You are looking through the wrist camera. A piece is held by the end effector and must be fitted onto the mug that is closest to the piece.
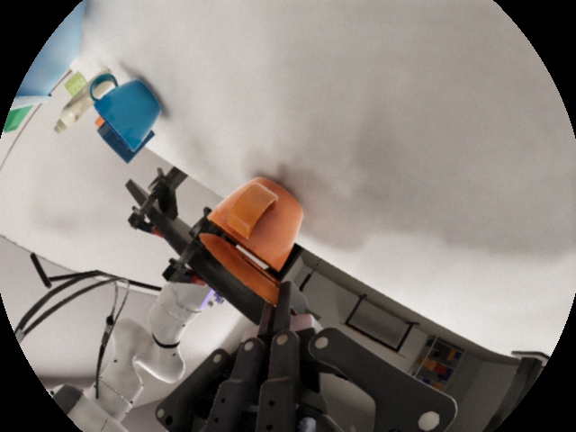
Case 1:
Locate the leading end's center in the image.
(258, 266)

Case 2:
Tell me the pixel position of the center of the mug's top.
(241, 245)

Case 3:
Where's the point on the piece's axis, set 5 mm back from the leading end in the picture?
(254, 271)

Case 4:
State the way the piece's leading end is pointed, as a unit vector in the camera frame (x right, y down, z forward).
[0.61, -0.75, 0.23]

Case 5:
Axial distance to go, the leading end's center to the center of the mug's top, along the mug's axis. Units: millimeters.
4 mm

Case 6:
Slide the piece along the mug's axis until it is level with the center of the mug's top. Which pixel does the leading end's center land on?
(262, 262)

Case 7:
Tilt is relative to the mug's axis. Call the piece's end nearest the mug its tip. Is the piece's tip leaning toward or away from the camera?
It's leaning toward the camera.

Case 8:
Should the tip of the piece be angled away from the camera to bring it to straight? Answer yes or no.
yes

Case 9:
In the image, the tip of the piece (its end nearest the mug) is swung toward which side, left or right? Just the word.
right

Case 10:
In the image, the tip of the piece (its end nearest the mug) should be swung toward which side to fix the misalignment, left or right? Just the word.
left
